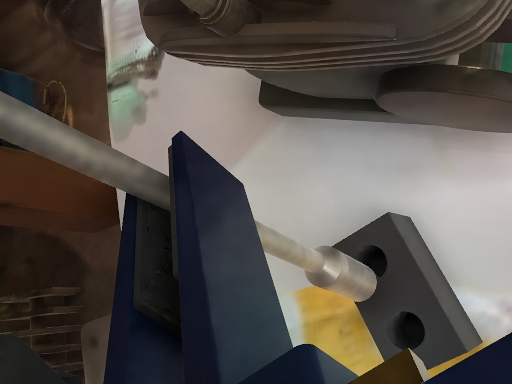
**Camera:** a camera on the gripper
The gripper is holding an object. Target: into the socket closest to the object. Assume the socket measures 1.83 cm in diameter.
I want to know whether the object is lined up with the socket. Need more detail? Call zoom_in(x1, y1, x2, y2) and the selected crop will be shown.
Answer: zoom_in(300, 150, 490, 340)
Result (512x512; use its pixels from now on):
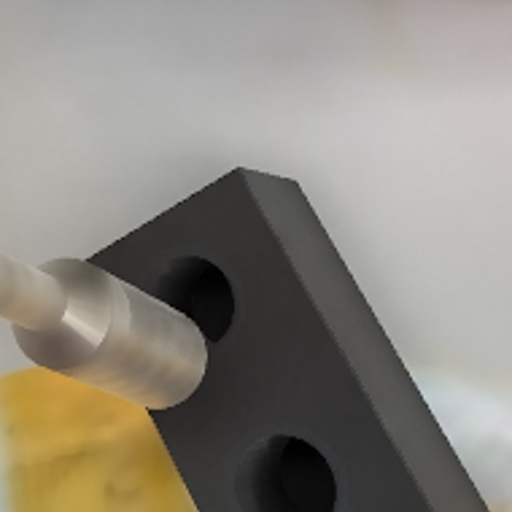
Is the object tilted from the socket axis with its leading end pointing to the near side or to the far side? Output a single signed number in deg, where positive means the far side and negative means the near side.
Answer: -1
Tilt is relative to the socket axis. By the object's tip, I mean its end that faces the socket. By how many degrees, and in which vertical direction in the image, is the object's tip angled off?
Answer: 12° down
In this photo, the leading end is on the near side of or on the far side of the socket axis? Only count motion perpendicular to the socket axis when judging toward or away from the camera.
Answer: Near side
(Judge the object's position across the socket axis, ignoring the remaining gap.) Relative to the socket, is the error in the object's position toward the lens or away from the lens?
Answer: Toward the lens
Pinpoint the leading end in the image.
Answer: x=159, y=358
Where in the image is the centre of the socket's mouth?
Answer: x=186, y=303
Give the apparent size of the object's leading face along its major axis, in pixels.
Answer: 102
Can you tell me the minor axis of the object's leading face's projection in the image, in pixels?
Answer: 93
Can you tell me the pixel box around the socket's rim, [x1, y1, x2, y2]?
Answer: [141, 255, 234, 353]
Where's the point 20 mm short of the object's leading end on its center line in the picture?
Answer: x=107, y=335
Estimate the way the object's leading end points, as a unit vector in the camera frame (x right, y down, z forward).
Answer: [0.56, 0.31, 0.77]
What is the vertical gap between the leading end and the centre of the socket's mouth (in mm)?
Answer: 31.4
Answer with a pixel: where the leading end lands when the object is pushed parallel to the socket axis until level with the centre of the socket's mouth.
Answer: x=224, y=353
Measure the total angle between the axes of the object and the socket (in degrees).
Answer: 12
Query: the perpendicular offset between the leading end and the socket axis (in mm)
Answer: 11.4
